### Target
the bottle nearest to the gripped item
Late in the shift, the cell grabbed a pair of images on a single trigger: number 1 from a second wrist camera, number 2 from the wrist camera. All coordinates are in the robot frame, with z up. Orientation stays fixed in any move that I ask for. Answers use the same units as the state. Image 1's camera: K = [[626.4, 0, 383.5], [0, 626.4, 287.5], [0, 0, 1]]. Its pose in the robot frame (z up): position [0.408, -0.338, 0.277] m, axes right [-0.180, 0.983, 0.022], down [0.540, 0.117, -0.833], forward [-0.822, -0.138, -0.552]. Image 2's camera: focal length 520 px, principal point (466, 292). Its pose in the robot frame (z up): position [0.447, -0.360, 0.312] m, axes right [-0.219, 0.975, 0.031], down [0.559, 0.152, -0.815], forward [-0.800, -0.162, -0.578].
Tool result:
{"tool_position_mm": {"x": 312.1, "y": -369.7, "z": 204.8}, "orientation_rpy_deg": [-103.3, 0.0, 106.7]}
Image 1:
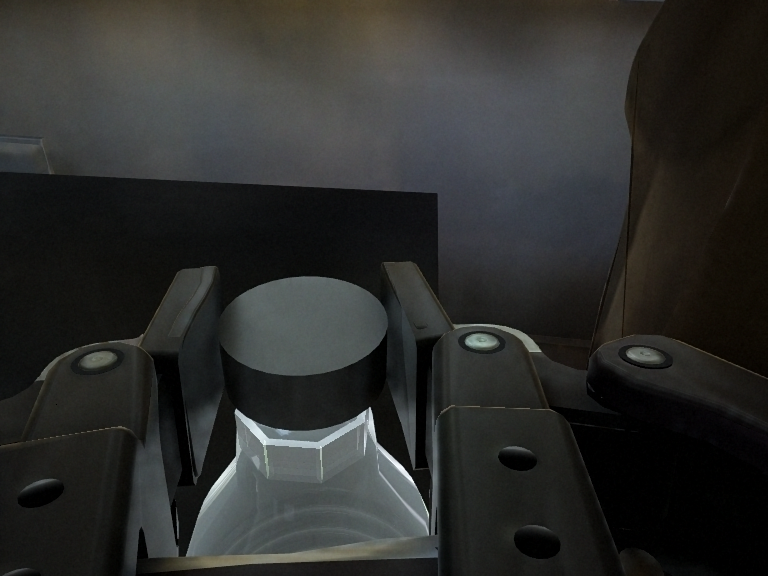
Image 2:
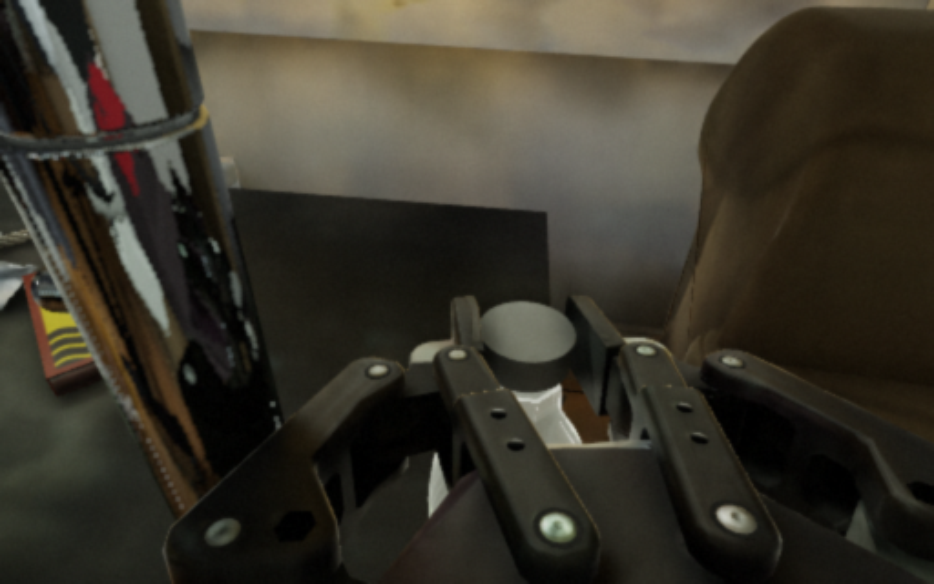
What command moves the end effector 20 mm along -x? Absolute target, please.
{"x": 292.1, "y": -369.7, "z": 204.8}
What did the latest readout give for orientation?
[-103.3, 0.0, 106.7]
